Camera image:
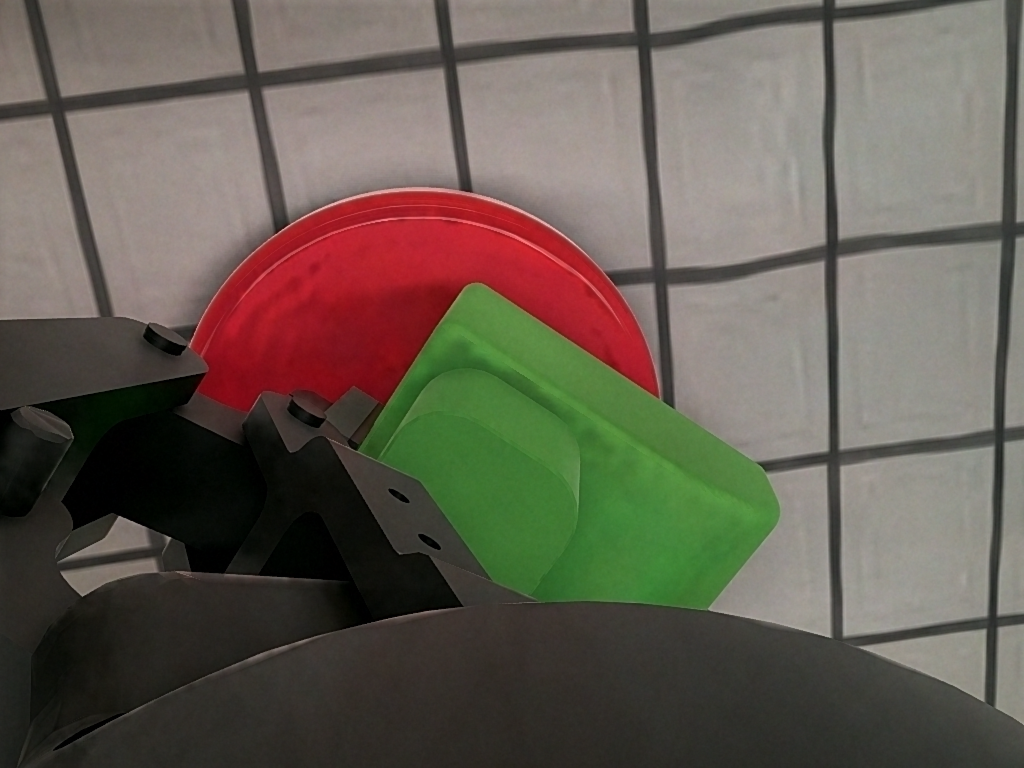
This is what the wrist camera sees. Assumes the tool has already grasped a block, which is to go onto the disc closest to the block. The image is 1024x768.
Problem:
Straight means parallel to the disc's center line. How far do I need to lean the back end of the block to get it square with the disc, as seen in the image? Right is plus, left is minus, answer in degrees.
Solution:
8.2°
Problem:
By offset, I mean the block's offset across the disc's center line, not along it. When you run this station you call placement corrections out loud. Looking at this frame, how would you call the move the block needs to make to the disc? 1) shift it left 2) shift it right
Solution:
1
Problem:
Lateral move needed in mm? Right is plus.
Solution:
-18.9 mm
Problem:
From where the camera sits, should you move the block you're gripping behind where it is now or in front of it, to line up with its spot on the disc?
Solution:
In front
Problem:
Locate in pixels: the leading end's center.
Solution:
(525, 511)
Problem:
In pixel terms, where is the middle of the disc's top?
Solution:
(422, 442)
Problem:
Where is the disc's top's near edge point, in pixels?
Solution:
(403, 201)
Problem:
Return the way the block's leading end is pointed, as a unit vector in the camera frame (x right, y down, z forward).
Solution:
[0.08, -0.28, 0.96]
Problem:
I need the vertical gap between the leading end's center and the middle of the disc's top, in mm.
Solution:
13.9
